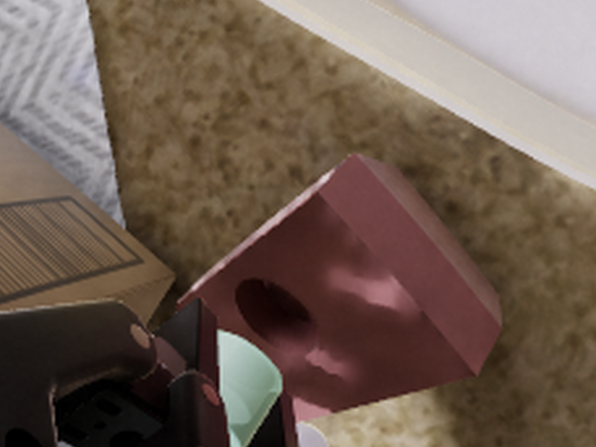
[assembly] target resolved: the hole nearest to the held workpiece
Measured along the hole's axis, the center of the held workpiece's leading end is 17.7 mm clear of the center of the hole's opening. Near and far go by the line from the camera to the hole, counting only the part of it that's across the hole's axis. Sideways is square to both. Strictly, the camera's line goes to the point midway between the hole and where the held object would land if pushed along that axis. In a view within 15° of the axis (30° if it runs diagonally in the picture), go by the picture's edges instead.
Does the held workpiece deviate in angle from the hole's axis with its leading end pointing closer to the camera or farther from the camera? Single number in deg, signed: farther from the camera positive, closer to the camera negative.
0
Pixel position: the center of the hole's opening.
[275, 317]
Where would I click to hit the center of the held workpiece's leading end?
[240, 363]
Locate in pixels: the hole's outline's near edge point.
[294, 296]
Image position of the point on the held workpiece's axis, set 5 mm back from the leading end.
[230, 378]
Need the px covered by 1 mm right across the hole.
3.8
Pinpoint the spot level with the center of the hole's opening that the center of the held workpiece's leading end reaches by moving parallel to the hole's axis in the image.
[280, 317]
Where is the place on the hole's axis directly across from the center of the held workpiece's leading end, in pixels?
[236, 363]
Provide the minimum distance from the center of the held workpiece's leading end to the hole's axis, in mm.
2
